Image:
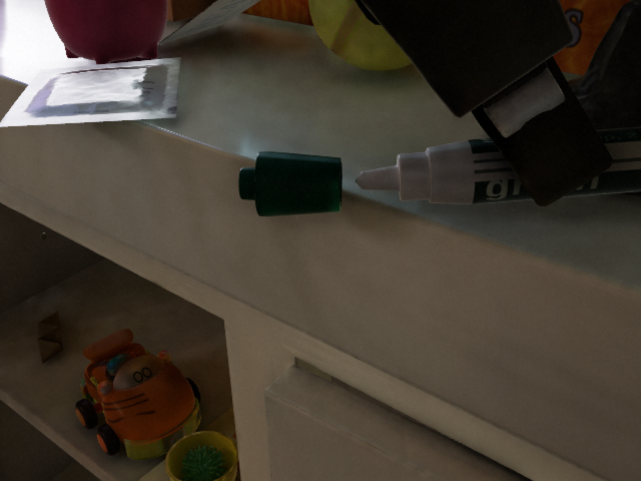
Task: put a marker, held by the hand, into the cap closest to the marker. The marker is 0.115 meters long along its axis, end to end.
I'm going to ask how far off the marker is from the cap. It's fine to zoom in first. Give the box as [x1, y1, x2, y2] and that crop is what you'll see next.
[320, 100, 470, 250]
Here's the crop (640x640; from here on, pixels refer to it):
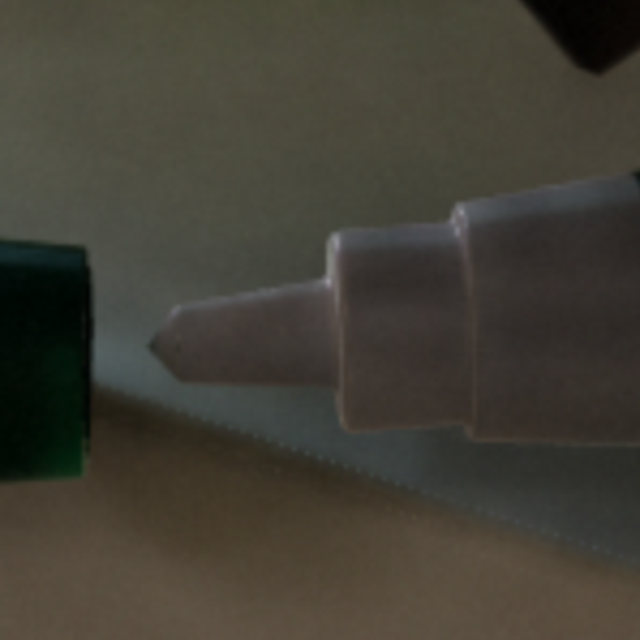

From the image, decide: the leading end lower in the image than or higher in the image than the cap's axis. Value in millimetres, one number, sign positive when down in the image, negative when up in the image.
-1.1

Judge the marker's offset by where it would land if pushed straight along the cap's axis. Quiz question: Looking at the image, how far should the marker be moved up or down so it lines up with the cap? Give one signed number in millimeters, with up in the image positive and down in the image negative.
-1.1 mm

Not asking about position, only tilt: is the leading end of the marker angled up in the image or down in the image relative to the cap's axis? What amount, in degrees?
down, 5°

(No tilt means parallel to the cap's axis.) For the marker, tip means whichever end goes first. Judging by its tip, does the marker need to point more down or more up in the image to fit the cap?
up

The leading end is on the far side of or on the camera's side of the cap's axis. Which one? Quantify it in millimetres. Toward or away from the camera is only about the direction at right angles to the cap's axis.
Unclear from this view: probably between 21.0 mm to the camera's side and 4.0 mm to the far side. A closer look or another angle would help.
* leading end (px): [146, 347]
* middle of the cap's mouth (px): [87, 362]
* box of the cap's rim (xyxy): [82, 261, 92, 462]
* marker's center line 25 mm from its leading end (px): [539, 317]
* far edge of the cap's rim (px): [92, 362]
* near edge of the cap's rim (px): [82, 363]
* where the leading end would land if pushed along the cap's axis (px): [85, 346]
